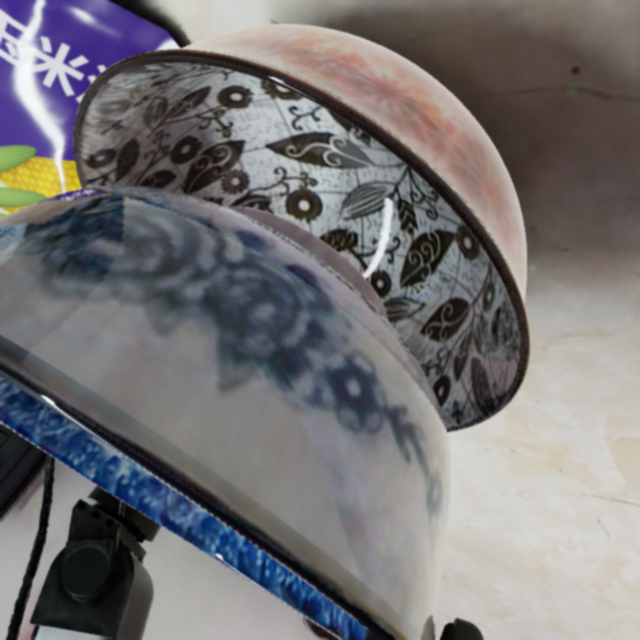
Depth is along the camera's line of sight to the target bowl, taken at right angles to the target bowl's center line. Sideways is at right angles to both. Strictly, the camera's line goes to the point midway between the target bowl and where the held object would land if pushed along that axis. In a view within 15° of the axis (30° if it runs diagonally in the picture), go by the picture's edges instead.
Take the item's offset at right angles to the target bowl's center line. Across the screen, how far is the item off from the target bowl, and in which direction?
2 mm to the right
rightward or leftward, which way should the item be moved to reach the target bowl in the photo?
leftward
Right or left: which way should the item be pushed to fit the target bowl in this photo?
It should be pushed to the left.
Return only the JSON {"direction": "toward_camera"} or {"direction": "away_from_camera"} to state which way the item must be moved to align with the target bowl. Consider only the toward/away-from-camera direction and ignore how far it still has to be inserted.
{"direction": "away_from_camera"}
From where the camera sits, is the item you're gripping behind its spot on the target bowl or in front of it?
In front
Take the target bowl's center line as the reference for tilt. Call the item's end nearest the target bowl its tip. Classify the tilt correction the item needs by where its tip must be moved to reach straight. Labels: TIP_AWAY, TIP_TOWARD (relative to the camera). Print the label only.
TIP_AWAY
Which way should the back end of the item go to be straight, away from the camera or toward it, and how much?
Toward the camera, 6 degrees.
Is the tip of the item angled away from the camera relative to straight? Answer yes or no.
no
